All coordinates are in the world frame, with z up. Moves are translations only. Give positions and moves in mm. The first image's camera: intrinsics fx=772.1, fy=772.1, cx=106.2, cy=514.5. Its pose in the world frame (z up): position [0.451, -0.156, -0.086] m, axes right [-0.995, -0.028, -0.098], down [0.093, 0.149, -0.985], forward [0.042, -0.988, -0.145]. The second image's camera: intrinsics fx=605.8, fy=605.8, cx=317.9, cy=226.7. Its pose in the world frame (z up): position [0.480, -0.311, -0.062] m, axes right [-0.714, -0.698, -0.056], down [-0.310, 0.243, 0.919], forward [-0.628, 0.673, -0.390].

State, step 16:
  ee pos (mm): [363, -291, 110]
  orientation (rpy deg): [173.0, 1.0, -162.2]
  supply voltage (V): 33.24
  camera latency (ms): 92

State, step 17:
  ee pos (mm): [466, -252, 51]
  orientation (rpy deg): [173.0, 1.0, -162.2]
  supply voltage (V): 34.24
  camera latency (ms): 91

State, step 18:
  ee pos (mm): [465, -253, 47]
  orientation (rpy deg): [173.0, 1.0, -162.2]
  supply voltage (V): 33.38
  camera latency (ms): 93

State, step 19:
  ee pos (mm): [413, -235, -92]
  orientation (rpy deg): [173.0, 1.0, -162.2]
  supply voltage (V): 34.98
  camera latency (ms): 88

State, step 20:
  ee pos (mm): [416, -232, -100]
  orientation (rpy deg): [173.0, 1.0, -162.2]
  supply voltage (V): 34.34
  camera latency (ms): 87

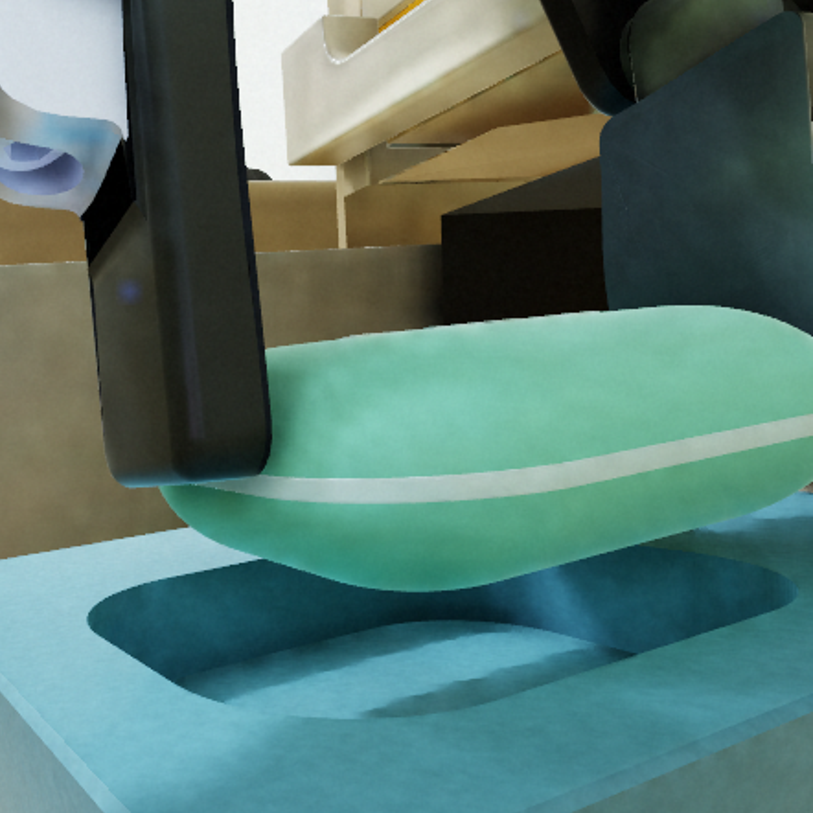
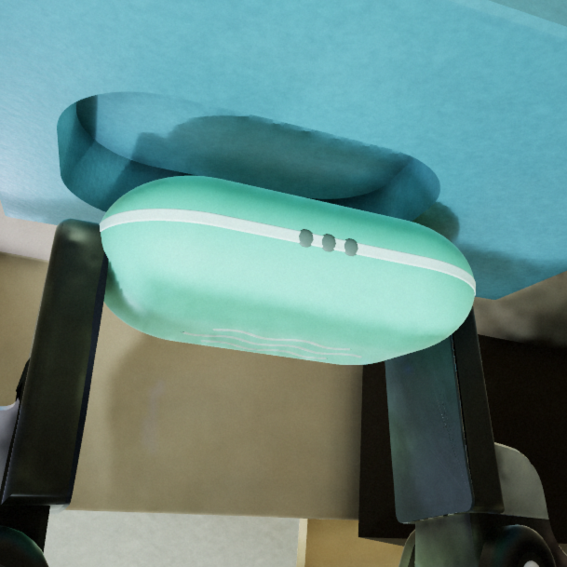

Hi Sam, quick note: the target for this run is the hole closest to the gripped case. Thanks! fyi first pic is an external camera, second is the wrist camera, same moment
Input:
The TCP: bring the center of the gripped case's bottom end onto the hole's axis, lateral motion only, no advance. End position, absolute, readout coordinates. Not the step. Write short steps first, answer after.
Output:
Now at [416, -232, -100]
Move by [7, 2, 0]
x: 416 + 7 = 423
y: -232 + 2 = -230
z: -100 + 0 = -100
So: [423, -230, -100]

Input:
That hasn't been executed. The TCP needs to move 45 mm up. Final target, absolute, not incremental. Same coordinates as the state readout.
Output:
[416, -232, -55]
